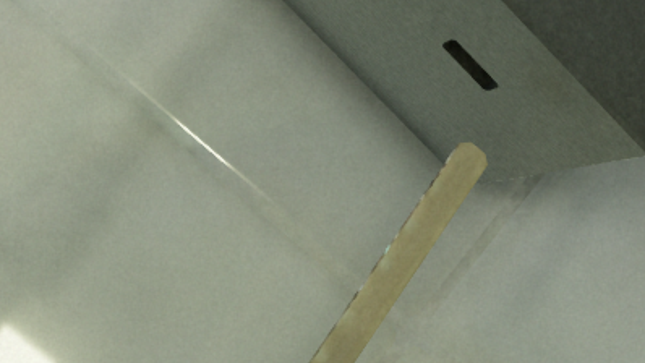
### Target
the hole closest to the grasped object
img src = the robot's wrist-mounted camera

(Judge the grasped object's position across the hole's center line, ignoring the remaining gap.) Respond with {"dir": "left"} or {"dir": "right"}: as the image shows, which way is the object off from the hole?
{"dir": "right"}
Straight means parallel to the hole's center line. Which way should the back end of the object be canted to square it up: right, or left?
It should be canted left.
